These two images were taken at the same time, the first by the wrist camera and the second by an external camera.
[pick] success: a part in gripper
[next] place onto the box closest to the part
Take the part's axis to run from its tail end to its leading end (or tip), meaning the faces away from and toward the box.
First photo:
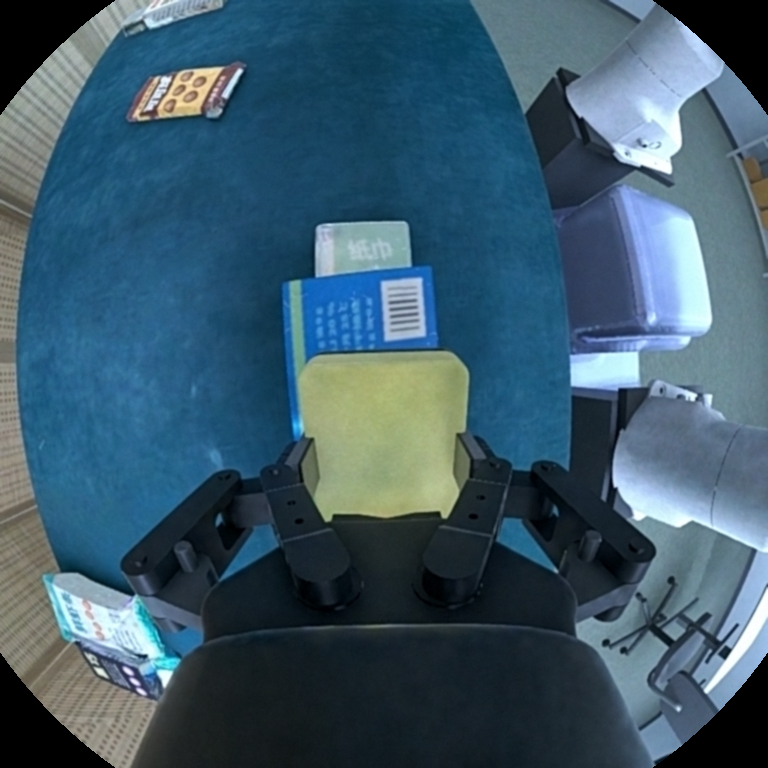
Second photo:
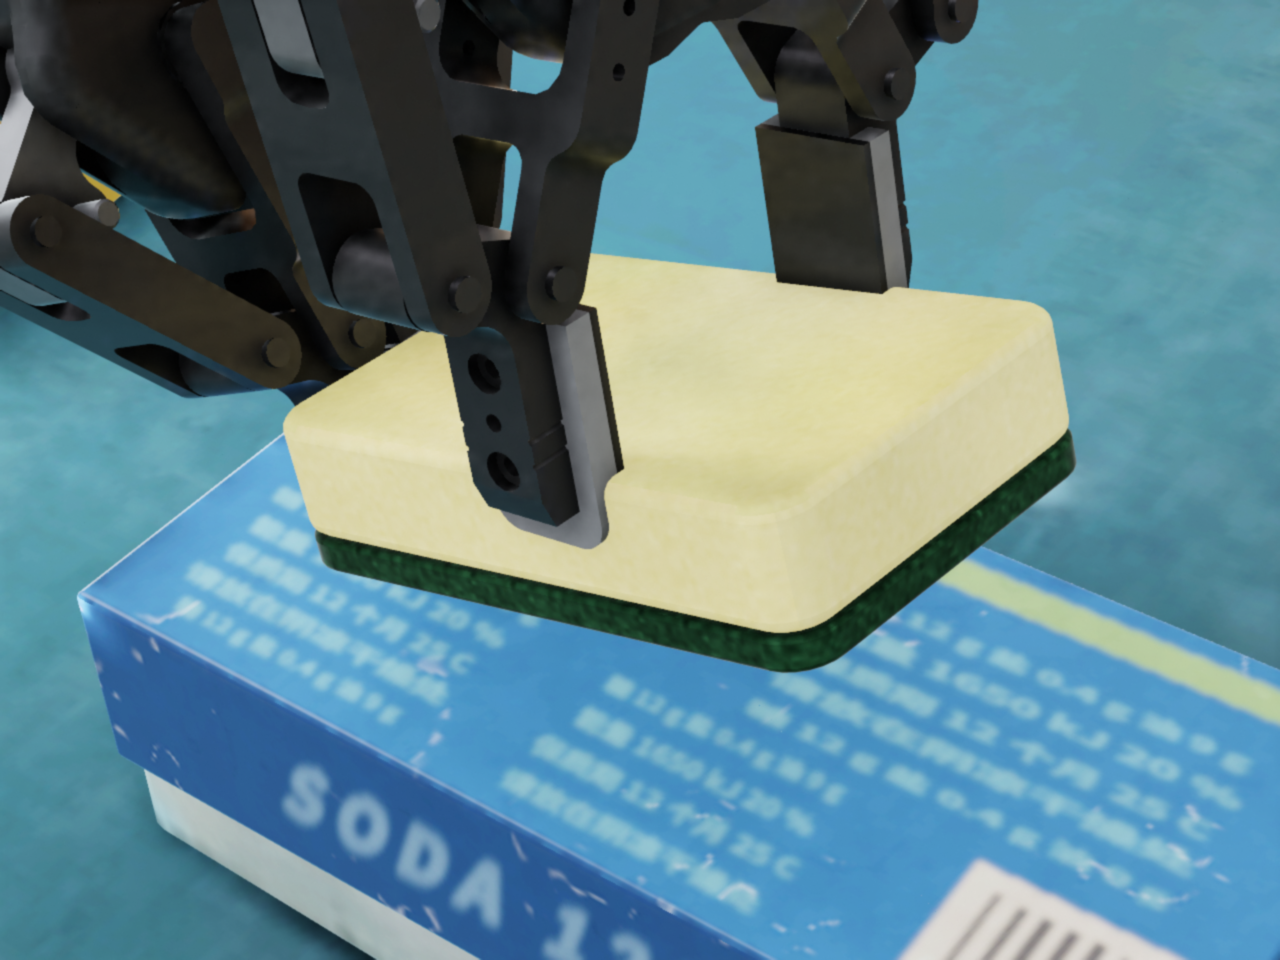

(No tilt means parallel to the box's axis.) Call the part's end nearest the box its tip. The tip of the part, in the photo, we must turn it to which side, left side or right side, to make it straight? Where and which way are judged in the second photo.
left

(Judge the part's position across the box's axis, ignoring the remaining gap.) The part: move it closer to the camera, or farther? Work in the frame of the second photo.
Farther

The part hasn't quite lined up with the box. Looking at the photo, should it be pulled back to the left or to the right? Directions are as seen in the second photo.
It should be pulled back to the right.

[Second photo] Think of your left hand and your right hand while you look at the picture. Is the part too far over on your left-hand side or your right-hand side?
It's too far over on the left-hand side.

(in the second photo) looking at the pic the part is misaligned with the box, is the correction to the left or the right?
to the right

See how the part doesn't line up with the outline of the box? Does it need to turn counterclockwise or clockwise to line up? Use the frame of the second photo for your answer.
counterclockwise

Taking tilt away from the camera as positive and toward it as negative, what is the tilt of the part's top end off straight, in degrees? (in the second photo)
+14°
